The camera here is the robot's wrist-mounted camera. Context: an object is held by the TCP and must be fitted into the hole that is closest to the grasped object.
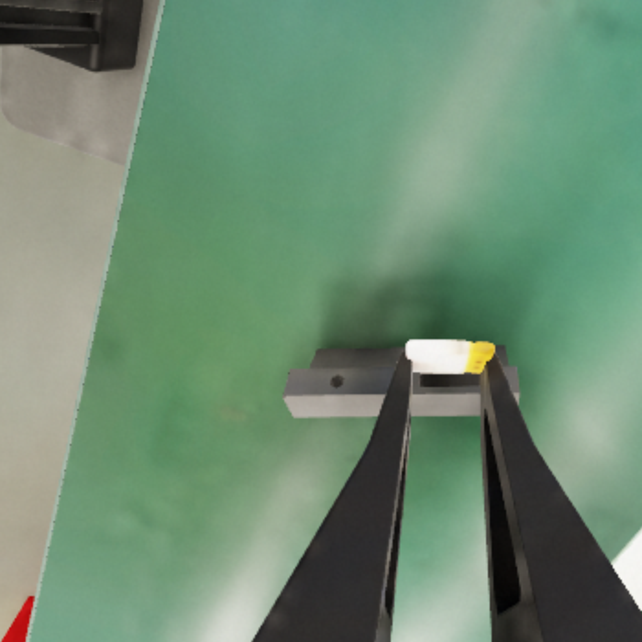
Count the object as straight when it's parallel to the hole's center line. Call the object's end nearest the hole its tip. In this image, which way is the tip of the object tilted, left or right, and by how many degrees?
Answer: Left, 4 degrees

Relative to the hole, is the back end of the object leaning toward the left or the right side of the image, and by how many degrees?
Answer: Toward the right side, 4 degrees

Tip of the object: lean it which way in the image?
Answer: Right

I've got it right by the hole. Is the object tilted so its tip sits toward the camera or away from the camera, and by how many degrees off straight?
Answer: Tip away from the camera, 15°

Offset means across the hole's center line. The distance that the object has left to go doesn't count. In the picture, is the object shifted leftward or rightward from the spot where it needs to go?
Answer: It's shifted leftward.

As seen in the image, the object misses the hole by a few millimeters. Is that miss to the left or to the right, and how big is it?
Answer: To the left, 2 mm

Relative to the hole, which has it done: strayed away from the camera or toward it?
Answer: toward
